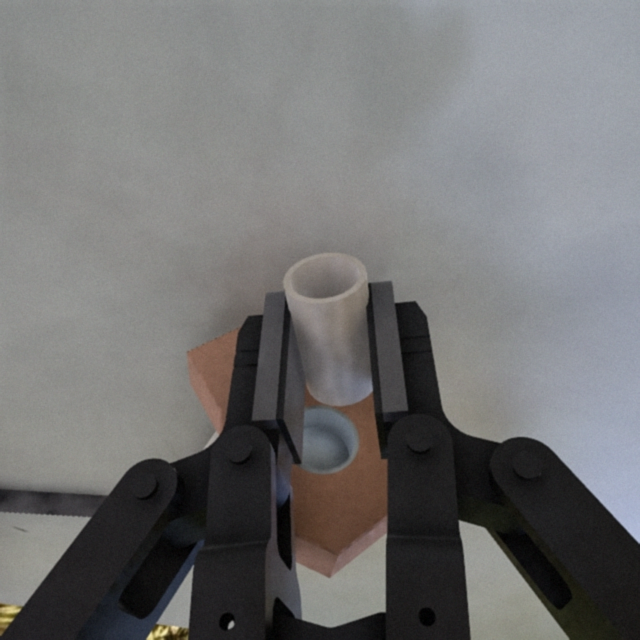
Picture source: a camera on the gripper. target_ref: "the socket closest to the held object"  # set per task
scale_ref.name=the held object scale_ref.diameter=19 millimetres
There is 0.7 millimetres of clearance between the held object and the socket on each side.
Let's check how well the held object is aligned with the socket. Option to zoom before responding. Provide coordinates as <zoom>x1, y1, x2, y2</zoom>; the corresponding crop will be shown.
<zoom>220, 220, 490, 490</zoom>
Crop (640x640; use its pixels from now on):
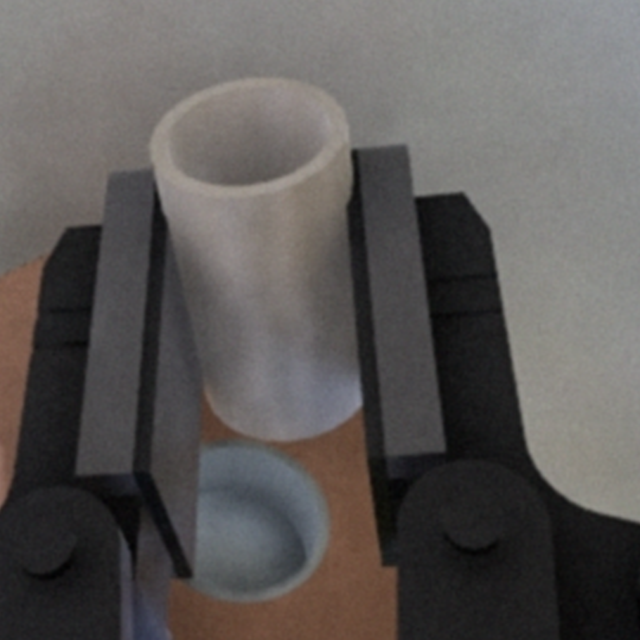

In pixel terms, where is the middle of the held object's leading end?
[288, 375]

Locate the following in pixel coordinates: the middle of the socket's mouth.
[239, 517]

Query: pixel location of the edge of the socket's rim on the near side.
[221, 590]

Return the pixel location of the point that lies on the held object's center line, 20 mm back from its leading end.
[266, 243]

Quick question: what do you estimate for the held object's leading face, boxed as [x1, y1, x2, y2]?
[204, 316, 373, 441]

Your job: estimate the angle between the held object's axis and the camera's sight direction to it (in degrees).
43.6

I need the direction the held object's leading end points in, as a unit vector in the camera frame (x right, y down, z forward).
[0.14, 0.75, 0.64]

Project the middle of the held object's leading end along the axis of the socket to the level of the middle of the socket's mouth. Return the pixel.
[260, 493]

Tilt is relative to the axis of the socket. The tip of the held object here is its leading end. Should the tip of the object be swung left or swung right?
It should be swung left.

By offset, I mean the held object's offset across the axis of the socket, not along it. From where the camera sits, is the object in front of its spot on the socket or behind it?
behind

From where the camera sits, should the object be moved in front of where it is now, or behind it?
in front

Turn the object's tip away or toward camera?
away

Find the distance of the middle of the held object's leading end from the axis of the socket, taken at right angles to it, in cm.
0.4
